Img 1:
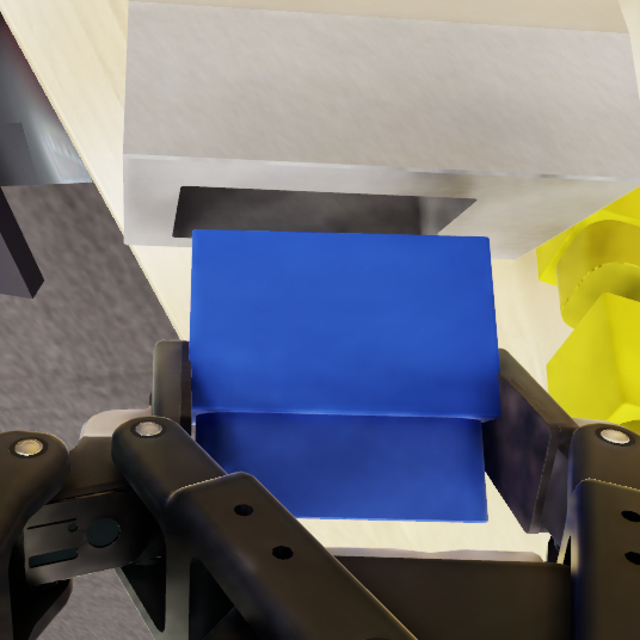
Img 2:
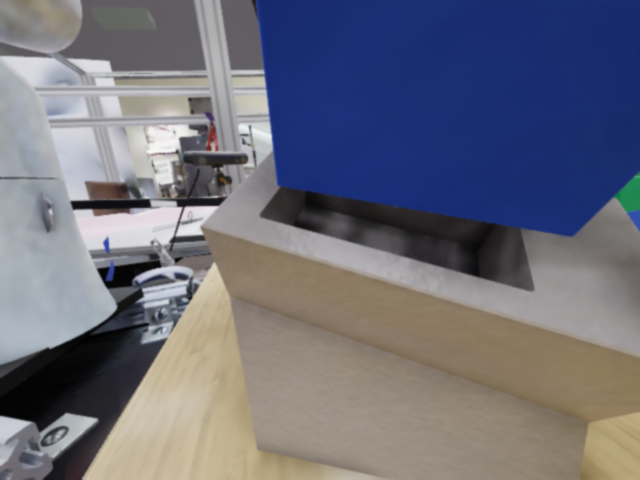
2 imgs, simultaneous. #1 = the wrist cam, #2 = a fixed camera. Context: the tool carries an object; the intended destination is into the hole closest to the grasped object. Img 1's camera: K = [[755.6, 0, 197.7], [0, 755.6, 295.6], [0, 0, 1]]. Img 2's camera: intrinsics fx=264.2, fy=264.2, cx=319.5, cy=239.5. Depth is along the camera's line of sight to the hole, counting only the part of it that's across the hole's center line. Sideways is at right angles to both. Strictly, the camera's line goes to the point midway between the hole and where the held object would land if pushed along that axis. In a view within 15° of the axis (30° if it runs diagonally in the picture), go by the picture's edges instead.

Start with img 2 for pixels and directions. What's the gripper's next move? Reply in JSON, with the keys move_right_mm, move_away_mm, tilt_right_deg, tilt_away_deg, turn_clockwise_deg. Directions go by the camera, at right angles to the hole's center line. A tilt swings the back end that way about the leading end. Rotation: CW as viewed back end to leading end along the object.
{"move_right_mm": -2.3, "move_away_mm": -3.3, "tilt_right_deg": 1, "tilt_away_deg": -1, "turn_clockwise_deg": 5}
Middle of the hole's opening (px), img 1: [313, 219]
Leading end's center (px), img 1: [328, 256]
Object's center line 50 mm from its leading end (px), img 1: [333, 477]
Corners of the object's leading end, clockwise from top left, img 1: [192, 228], [490, 236], [443, 279], [192, 272]
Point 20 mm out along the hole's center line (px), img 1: [316, 300]
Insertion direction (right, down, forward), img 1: [0.01, -0.97, 0.25]
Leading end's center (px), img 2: [413, 172]
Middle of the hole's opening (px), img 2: [392, 207]
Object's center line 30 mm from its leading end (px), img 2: [460, 22]
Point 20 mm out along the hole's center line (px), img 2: [413, 138]
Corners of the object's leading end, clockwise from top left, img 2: [311, 130], [530, 160], [575, 238], [275, 186]
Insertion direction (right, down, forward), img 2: [-0.03, 0.68, 0.74]
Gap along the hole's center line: 10.0 mm
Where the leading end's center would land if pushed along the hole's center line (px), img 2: [403, 202]
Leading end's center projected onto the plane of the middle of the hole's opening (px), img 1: [327, 215]
